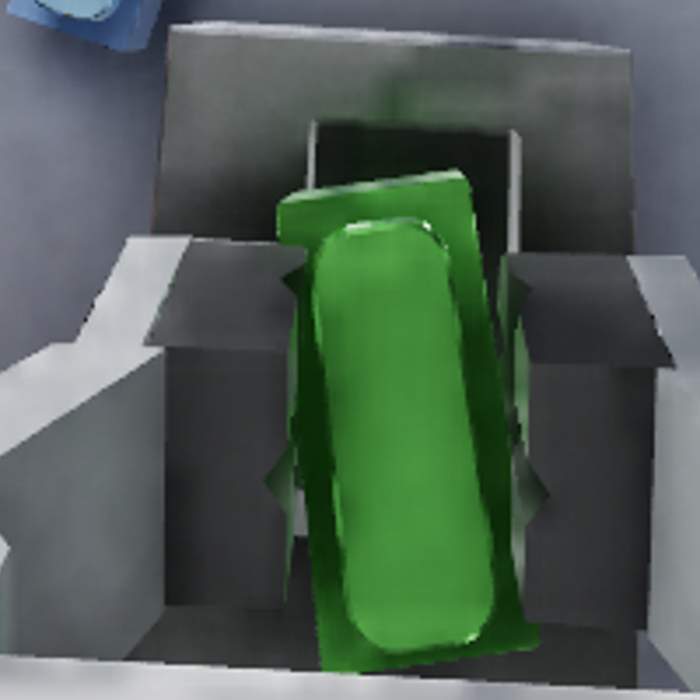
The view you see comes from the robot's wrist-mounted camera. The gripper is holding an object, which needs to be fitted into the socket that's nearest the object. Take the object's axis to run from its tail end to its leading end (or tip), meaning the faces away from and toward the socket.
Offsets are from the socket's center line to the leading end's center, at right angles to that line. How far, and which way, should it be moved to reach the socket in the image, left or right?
0.9 mm right
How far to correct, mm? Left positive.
-0.9 mm
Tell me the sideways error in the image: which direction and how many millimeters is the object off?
Left, 0.9 mm
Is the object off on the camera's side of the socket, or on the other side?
the other side
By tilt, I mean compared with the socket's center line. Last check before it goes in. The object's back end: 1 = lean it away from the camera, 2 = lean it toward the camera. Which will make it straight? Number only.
1
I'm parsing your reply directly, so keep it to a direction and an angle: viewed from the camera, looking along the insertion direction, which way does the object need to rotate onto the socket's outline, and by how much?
clockwise 10.8°
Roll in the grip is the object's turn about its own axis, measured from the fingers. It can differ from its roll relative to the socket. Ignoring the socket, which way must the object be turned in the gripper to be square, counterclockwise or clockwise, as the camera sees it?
It must be turned clockwise in the gripper.
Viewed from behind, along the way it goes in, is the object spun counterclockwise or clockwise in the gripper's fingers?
counterclockwise
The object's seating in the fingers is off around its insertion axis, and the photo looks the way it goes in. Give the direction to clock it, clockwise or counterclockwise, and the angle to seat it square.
clockwise, 9.3°
